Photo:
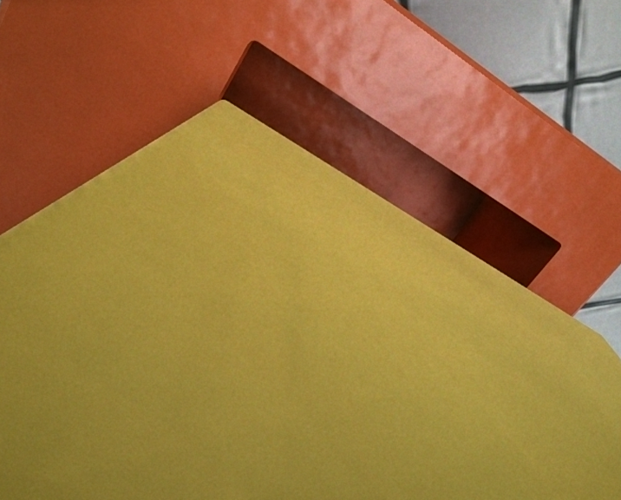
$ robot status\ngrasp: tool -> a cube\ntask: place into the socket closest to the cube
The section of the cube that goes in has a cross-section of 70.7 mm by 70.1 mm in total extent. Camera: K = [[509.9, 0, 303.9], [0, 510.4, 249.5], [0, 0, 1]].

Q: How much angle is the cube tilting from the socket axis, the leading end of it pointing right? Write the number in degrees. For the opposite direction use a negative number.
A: 9
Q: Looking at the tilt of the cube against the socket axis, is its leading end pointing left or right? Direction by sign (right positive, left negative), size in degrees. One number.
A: 9
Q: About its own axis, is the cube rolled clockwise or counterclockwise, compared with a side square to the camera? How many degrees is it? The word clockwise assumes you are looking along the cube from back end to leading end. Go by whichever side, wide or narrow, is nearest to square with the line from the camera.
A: 26 degrees clockwise
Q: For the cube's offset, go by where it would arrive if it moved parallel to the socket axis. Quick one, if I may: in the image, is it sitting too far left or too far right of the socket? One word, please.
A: left
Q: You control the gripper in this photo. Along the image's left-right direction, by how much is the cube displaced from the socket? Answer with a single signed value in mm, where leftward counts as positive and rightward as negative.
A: +4.3 mm
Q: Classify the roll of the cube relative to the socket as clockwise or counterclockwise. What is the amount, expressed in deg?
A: 1 degree counterclockwise
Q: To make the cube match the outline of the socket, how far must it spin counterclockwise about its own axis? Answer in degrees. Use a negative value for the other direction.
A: -1
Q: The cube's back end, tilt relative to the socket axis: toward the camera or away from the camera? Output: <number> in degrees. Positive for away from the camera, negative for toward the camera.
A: 0
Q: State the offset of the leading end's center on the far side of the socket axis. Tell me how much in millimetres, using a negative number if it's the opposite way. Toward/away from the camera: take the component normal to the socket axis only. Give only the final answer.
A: 6.2
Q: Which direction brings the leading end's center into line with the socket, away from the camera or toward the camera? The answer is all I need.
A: Toward
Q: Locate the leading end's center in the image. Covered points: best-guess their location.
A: (305, 376)
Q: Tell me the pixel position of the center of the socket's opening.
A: (317, 301)
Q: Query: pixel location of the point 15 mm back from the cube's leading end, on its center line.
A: (298, 439)
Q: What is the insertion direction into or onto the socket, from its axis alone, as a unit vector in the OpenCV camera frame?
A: [-0.07, -0.38, 0.92]
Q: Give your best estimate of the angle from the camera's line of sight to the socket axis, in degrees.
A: 29
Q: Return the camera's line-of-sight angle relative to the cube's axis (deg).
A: 38
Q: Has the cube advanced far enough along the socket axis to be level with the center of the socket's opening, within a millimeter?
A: No
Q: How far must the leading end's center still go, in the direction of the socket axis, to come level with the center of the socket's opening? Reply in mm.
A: 15.1 mm
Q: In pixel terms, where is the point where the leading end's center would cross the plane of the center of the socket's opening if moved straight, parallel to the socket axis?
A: (300, 331)
